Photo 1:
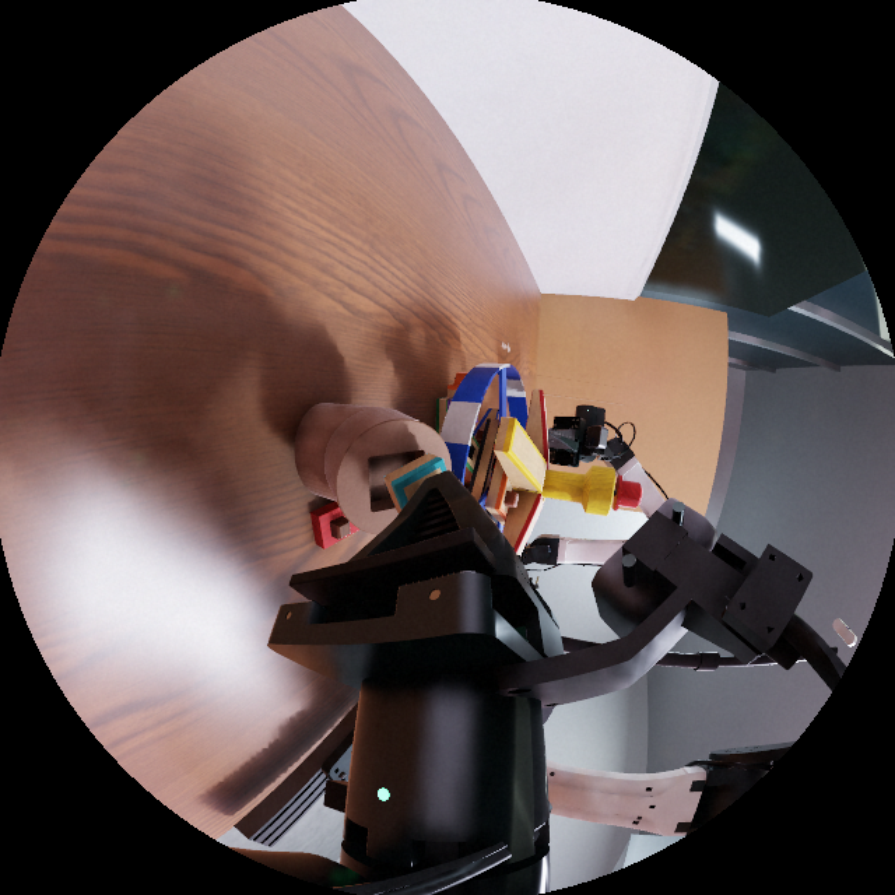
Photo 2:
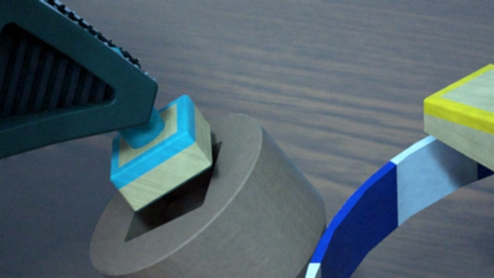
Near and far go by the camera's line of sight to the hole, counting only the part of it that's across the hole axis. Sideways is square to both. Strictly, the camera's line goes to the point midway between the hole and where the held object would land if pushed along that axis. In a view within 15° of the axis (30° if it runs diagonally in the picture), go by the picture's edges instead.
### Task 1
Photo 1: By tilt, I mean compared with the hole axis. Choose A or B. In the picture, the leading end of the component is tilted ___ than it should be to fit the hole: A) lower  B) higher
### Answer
A
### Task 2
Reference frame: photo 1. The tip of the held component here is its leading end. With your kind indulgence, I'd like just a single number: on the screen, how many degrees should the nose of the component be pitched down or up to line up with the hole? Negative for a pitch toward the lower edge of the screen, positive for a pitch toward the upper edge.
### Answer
+5°
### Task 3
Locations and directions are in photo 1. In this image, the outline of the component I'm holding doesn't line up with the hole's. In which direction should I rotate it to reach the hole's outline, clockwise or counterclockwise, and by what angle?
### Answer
Clockwise, 18°.
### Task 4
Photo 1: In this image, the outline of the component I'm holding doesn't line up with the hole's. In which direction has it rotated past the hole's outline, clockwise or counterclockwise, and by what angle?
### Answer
Counterclockwise, 18°.
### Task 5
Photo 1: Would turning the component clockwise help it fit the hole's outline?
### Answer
Yes.
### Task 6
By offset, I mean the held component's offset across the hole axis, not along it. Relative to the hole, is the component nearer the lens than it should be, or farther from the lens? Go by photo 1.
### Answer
Farther
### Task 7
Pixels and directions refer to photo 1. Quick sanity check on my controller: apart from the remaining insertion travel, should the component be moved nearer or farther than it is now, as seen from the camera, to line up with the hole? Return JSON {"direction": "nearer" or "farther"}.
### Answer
{"direction": "nearer"}
